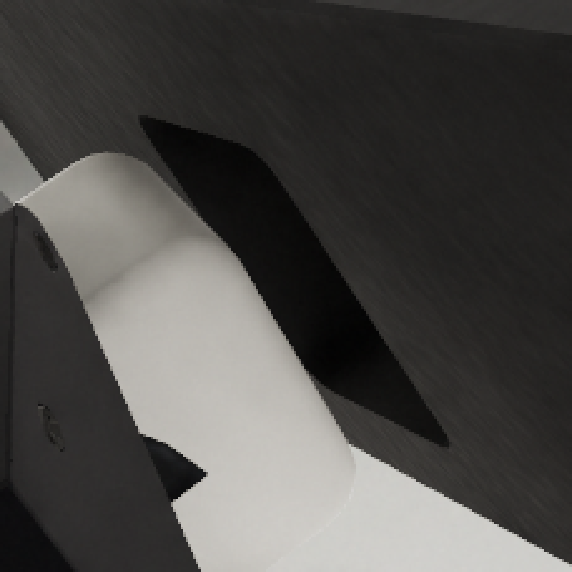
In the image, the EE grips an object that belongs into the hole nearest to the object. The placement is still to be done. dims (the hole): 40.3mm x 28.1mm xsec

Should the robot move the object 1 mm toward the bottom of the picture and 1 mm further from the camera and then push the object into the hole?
No. Tilt the object's rear end 7° toward the bottom of the picture and 8° nearer to the camera, pivoting on its leading end. Turn it 8° anticlockwise, as seen from its rear end. Then make that move, and slide it straight in.

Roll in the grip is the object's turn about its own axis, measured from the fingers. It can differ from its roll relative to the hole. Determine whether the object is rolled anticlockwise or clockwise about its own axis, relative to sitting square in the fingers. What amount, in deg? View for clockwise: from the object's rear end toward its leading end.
clockwise, 7°
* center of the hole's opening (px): x=290, y=279
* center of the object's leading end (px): x=251, y=307
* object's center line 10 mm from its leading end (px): x=171, y=364
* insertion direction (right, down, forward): [0.73, -0.63, 0.27]
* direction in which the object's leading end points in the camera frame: [0.81, -0.57, 0.12]
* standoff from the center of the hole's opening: 5 mm
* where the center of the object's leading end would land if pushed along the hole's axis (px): x=287, y=273
